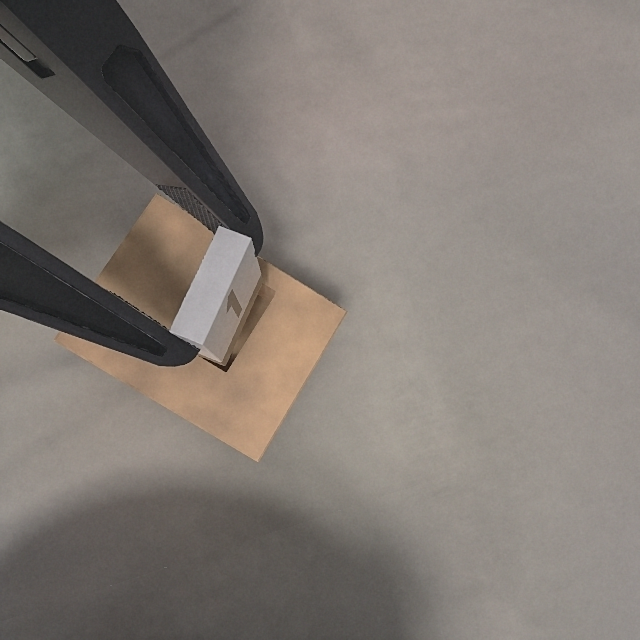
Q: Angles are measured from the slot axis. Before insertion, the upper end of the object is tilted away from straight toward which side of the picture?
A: Left
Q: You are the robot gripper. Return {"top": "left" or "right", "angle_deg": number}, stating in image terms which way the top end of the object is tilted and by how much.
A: {"top": "left", "angle_deg": 7.6}
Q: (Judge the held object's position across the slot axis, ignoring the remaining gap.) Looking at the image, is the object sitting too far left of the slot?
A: Yes
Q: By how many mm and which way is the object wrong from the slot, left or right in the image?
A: 1.5 mm left
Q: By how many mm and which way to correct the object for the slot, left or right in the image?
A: 1.5 mm right
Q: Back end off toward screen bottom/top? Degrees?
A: Toward screen top, 4.9°
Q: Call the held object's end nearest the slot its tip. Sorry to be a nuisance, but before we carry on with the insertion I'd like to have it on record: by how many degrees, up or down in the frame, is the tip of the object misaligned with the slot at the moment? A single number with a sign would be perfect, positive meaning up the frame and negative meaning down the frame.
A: -4.9°
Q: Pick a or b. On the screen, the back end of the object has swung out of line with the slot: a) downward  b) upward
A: b
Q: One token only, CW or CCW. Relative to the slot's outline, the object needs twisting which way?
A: CW
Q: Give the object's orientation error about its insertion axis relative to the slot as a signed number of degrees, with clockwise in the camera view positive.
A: -8.3°
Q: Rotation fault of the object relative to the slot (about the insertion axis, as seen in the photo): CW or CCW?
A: CCW
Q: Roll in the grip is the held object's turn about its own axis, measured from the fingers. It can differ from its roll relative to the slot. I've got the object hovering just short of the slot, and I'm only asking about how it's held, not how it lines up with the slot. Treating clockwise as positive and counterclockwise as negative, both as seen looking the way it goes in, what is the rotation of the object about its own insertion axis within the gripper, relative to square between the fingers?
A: -7.8°
